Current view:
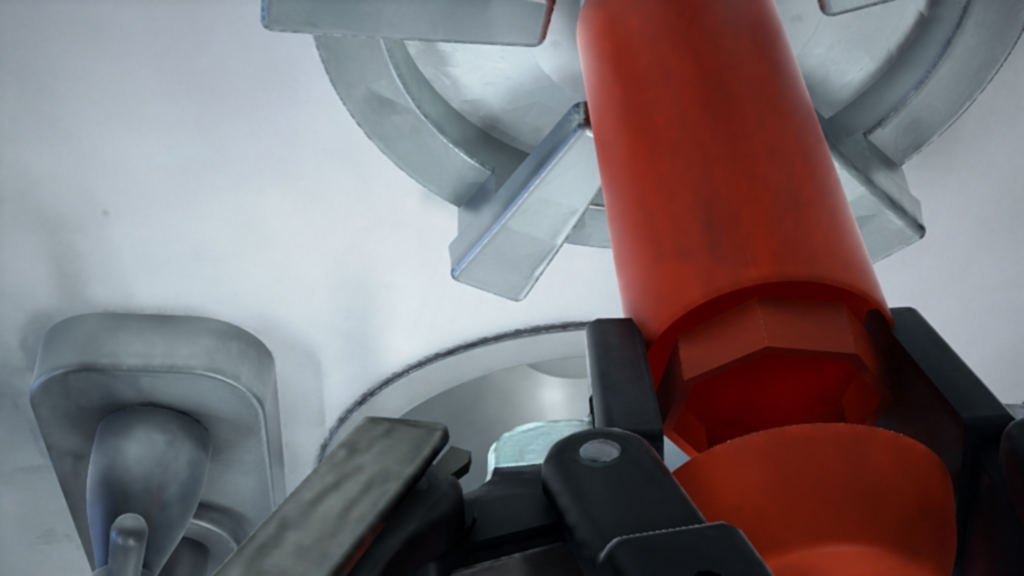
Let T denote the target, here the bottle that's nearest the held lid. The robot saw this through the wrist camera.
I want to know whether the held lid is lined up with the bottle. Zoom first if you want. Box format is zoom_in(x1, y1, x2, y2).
zoom_in(560, 146, 990, 576)
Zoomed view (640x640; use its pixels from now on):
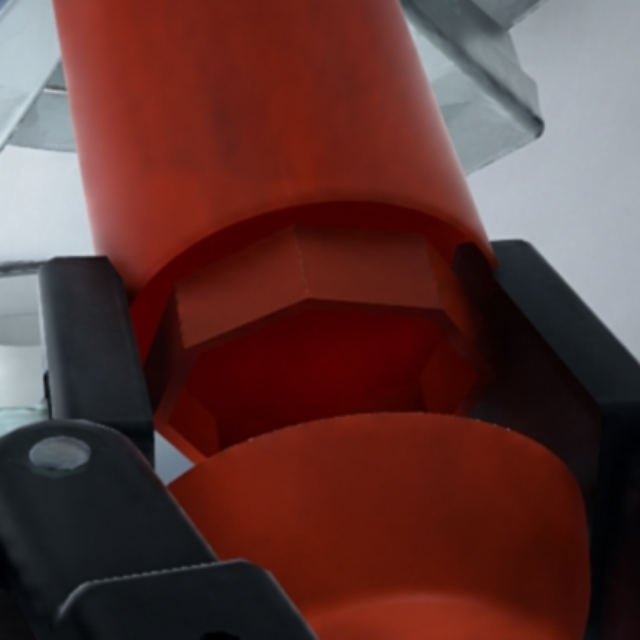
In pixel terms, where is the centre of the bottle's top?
(321, 400)
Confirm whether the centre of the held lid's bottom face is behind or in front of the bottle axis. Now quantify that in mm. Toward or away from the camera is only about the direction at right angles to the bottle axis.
5 mm in front
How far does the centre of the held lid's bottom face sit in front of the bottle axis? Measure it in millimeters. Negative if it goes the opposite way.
5
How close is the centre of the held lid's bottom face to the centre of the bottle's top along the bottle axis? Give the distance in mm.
17 mm
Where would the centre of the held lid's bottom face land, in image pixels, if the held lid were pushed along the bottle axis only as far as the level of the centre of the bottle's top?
(314, 367)
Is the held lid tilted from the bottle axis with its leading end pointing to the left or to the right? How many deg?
0°
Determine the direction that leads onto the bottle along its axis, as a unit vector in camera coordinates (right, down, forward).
[-0.02, -0.76, 0.65]
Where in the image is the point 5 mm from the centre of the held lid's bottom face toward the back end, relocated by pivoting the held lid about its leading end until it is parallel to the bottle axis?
(359, 598)
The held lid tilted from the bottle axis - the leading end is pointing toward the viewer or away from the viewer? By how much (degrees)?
1° away
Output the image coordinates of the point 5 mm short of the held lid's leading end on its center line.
(359, 597)
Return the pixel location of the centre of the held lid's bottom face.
(348, 540)
